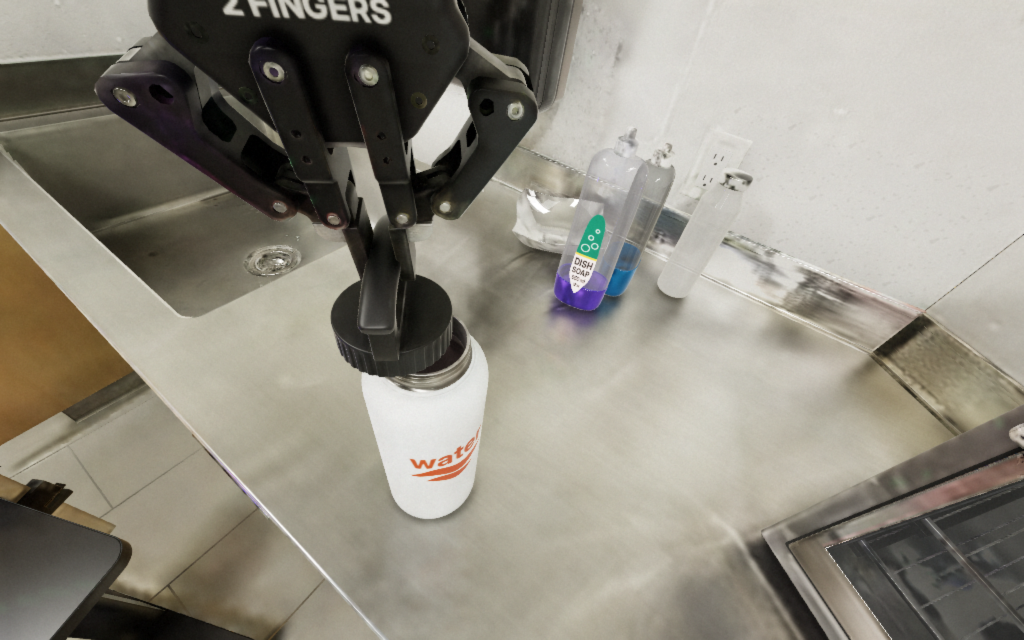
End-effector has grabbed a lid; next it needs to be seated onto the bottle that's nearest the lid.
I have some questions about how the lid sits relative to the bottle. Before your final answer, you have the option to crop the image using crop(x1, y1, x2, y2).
crop(250, 190, 530, 470)
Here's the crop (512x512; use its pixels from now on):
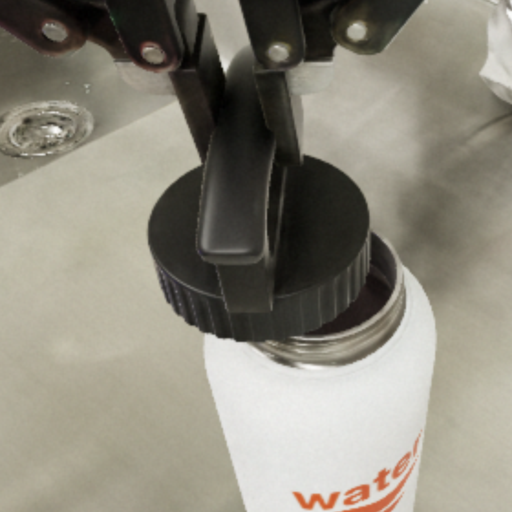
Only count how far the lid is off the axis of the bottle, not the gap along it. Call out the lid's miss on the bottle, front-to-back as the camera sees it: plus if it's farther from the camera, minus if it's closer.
-2 mm
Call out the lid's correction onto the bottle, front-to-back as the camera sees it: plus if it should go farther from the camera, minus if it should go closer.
+2 mm
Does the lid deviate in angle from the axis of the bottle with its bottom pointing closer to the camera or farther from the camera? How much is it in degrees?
0.4° farther
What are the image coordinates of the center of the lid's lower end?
(268, 260)
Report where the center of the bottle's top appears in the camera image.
(320, 271)
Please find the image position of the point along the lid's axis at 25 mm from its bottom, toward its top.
(260, 207)
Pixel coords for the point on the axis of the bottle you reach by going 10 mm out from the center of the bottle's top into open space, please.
(319, 252)
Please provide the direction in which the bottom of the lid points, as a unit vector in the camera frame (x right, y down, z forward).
[-0.12, 0.68, 0.72]
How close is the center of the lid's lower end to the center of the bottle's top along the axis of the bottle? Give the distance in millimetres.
11 mm
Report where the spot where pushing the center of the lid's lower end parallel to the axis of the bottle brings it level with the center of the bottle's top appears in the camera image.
(271, 280)
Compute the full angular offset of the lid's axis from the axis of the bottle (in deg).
0.5
